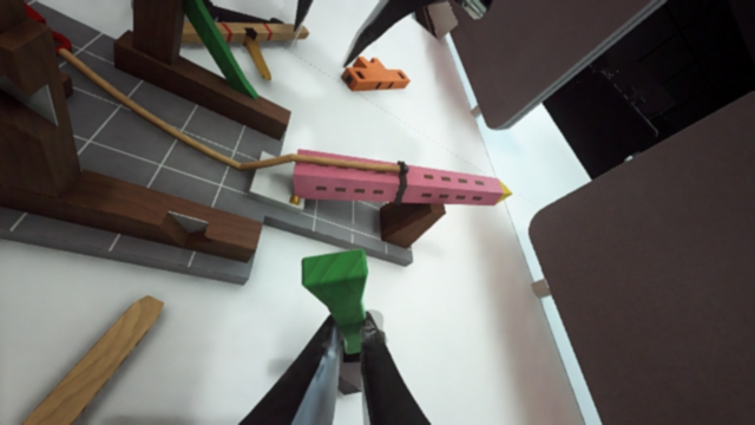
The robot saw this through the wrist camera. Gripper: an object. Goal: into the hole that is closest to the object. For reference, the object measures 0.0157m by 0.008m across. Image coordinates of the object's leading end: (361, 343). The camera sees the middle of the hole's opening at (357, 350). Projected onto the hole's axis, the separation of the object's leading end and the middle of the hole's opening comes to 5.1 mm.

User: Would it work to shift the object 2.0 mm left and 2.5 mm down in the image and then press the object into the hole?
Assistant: Not yet. Twist the object 7° clockwise, as seen from its back end. Then make that move, and slide it straight in.
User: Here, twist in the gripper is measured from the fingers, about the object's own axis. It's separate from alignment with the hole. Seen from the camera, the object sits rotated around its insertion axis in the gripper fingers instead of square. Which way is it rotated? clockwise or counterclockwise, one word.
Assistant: counterclockwise
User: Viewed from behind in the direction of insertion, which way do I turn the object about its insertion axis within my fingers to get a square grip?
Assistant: Clockwise
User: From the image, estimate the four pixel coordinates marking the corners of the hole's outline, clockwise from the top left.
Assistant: (340, 340), (375, 338), (376, 361), (339, 362)
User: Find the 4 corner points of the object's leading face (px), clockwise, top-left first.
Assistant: (344, 337), (376, 331), (378, 349), (345, 355)
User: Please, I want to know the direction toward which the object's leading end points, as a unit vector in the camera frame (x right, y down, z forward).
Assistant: [0.03, 0.58, 0.81]
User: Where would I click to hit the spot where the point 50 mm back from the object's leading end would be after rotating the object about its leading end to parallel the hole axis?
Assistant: (350, 315)
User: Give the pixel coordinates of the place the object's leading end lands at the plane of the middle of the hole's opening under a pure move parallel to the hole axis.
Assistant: (362, 345)
